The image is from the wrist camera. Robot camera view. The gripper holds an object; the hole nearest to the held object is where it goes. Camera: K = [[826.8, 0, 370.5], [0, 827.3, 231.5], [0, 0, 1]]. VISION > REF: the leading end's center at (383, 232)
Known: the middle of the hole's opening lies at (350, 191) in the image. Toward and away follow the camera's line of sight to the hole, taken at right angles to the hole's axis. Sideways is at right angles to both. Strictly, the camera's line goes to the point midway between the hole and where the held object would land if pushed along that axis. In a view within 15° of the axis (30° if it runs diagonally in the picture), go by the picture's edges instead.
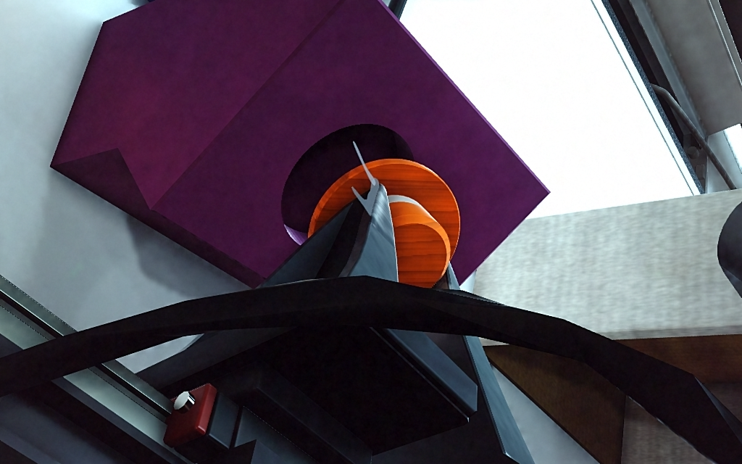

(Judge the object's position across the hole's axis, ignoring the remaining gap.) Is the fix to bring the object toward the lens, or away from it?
Away from the lens, 0.8 mm.

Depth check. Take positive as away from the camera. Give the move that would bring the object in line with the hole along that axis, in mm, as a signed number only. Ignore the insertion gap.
+0.8

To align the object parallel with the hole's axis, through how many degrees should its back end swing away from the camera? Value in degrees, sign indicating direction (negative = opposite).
+14

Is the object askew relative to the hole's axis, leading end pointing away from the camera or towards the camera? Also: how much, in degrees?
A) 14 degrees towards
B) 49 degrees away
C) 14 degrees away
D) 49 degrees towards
C

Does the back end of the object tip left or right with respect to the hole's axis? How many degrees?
1 degree left
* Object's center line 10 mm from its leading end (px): (398, 250)
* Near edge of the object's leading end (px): (337, 179)
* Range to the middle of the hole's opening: 20.5 cm
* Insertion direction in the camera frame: [-0.46, -0.53, 0.71]
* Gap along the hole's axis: 1.91 cm
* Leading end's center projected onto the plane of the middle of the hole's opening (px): (347, 191)
